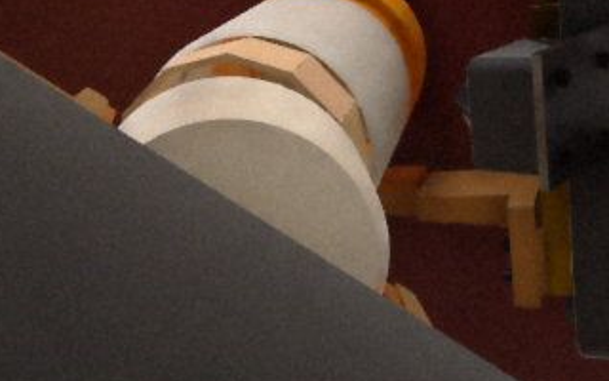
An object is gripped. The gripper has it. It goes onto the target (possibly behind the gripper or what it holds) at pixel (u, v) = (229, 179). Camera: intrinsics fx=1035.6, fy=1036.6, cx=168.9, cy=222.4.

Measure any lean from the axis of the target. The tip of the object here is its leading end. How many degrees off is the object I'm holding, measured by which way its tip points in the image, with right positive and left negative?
-15°

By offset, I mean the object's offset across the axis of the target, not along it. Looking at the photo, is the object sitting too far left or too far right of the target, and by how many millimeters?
Too far right, 2.9 mm

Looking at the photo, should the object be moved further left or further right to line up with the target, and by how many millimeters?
Further left, 2.9 mm

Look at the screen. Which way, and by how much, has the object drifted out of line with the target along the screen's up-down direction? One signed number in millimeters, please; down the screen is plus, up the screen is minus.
+3.6 mm

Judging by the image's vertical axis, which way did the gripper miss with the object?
Down

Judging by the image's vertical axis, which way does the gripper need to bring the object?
Up
